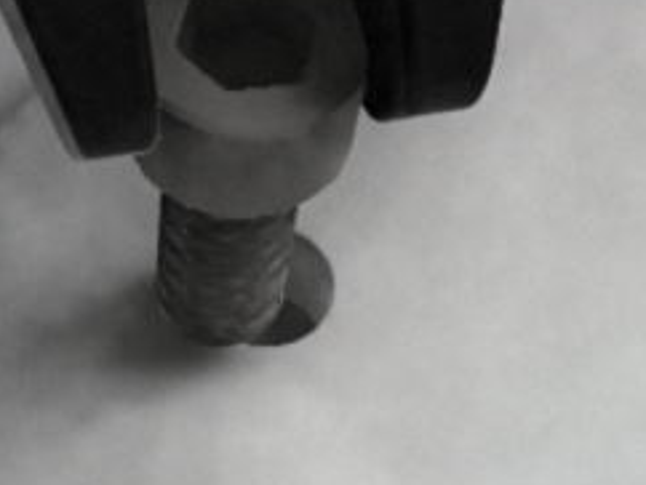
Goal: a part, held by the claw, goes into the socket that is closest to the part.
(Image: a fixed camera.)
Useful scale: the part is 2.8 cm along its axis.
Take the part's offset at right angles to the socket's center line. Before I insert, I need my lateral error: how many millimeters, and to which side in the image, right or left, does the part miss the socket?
3 mm, left

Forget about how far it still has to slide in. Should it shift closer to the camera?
No

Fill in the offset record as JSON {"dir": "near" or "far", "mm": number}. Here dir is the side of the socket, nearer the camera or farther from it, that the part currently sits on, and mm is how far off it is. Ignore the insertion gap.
{"dir": "near", "mm": 3}

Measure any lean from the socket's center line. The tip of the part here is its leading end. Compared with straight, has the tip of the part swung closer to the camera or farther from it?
farther

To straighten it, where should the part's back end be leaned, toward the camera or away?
It should be leaned away from the camera.

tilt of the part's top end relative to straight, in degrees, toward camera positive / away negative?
+2.5°

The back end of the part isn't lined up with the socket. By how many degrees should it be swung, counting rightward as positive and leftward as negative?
-2.5°
